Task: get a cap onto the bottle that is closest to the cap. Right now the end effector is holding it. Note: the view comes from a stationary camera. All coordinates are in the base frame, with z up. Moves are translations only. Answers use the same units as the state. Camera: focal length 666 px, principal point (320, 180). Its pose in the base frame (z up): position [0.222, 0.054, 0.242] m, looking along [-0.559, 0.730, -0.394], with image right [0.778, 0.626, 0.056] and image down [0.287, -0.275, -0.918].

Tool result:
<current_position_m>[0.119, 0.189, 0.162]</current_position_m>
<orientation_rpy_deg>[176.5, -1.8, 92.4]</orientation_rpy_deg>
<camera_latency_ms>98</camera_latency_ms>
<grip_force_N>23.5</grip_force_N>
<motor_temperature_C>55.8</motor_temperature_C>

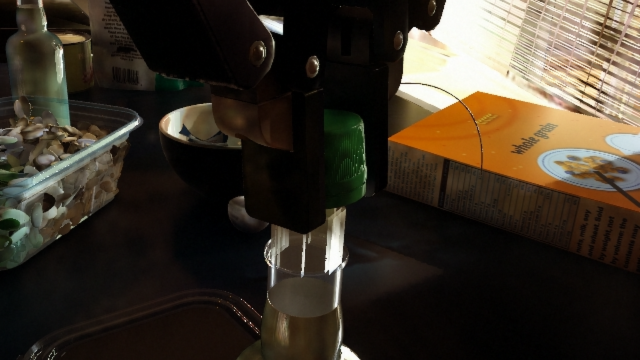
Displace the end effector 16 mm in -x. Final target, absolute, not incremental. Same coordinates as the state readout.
[0.103, 0.189, 0.162]
